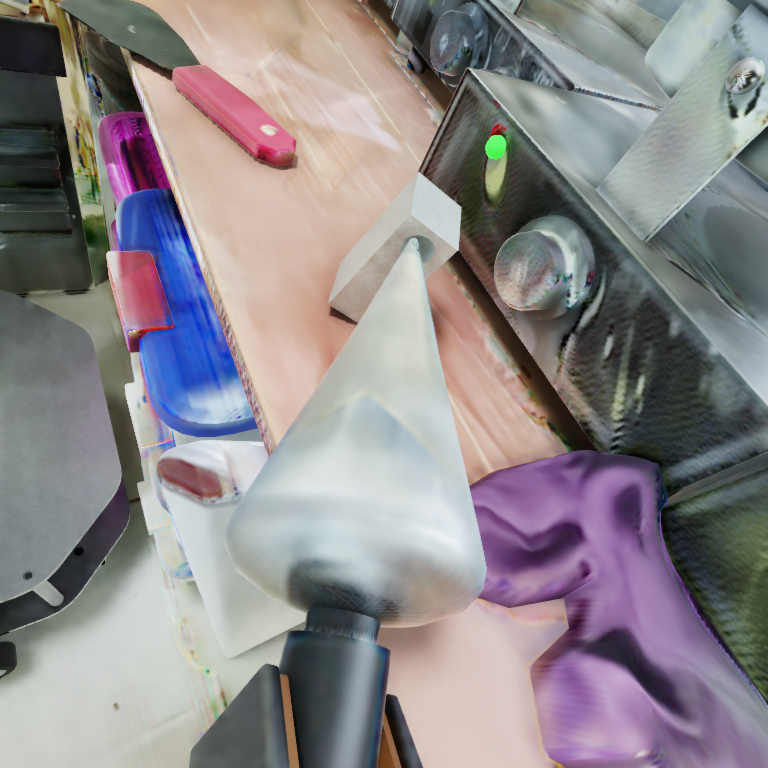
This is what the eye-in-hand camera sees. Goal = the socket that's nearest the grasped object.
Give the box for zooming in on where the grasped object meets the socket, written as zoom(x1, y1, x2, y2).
zoom(330, 170, 480, 320)
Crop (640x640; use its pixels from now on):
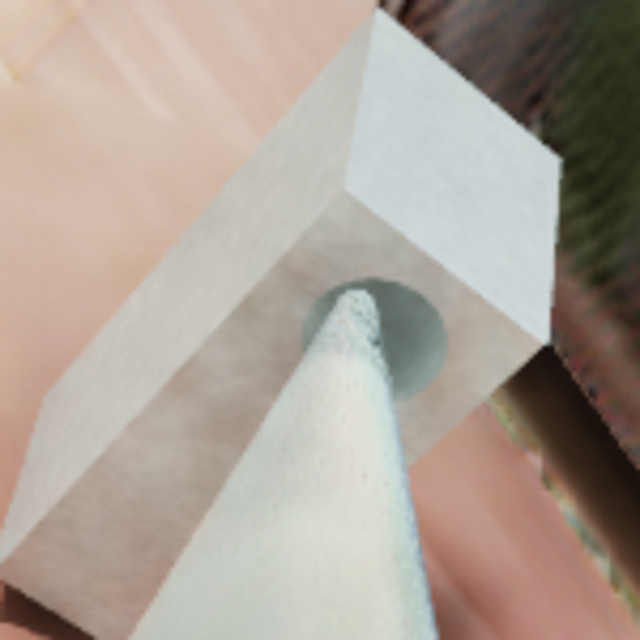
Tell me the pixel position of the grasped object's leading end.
[359, 295]
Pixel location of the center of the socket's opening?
[374, 343]
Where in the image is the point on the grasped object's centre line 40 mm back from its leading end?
[311, 552]
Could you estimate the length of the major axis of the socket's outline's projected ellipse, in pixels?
147 px
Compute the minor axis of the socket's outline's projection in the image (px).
124 px
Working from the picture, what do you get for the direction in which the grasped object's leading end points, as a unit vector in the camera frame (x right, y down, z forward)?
[0.15, -0.78, 0.60]
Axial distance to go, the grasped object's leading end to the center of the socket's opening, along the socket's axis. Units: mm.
6 mm
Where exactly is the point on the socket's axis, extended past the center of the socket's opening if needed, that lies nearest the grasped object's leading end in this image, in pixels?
[369, 377]
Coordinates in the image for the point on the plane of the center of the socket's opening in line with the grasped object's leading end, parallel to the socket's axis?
[364, 261]
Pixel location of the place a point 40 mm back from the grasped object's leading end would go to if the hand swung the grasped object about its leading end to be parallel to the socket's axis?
[315, 551]
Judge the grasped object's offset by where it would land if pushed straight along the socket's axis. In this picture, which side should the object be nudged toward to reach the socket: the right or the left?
It should be nudged toward the right.
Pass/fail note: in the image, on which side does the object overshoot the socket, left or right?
Left
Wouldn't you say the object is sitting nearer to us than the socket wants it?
Yes
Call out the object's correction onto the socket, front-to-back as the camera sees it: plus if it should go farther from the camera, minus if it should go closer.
+10 mm
